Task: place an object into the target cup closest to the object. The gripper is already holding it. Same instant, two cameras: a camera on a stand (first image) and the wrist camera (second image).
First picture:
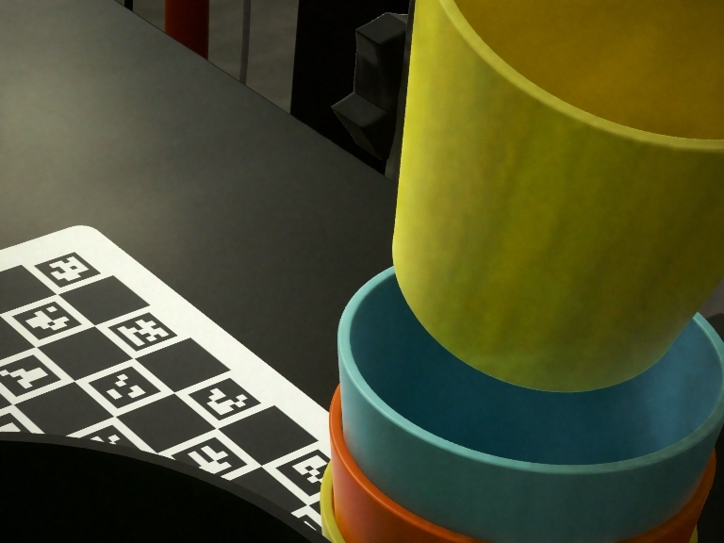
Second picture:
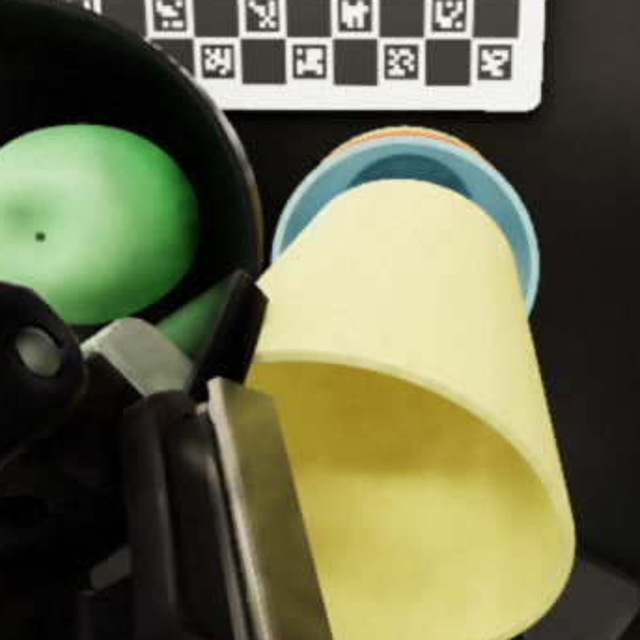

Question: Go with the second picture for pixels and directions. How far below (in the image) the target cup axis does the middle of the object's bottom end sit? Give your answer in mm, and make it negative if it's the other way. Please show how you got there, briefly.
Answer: Leading end at (407, 273), target cup at (404, 270)
Gap along the axis ≈ 15.4 mm
Pushed straight in, it lands at (407, 259)
Its miss has a component of 10.6 px toward the top of the picture
Scale that way ≈ 3.34 px/mm
Offset = 10.6 / 3.34 = 3.2 mm
=> -3.2
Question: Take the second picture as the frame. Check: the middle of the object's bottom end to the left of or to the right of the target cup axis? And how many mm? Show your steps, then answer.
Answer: Leading end at (407, 273), target cup at (404, 270)
Gap along the axis ≈ 15.4 mm
Pushed straight in, it lands at (407, 259)
Its miss has a component of 3.4 px to the right
Scale that way ≈ 3.45 px/mm
Offset = 3.4 / 3.45 = 1.0 mm
=> 1.0 mm right
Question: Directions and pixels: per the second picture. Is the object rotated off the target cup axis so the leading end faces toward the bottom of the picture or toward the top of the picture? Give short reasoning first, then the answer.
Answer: Leading end at (407, 273)
50 mm back along its center line: (372, 404)
If it were straight, that would be at (404, 339)
The difference has a component of 71.4 px toward the bottom of the picture
At about 4.63 px/mm, that's 71.4 / 4.63 = 15.4 mm
Its rear end leans asin(15.4 / 50) = 18° that way, so its leading end points toward the top of the picture
=> up
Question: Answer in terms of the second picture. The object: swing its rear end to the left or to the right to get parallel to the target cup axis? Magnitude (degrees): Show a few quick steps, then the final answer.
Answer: Leading end at (407, 273)
50 mm back along its center line: (372, 404)
If it were straight, that would be at (404, 339)
The difference has a component of 32.8 px to the left
At about 4.93 px/mm, that's 32.8 / 4.93 = 6.7 mm
Its rear end leans asin(6.7 / 50) = 8° that way, so its leading end points to the right
=> 8° right
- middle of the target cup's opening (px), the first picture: (536, 348)
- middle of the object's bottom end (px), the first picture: (538, 273)
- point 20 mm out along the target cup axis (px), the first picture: (549, 262)
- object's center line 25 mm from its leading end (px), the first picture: (571, 190)
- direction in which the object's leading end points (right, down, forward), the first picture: [-0.17, 0.61, 0.77]
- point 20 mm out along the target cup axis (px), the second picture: (403, 290)
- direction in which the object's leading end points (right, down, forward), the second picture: [0.16, -0.49, 0.86]
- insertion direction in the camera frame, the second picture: [0.03, -0.20, 0.98]
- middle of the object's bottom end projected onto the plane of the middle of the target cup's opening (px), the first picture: (528, 339)
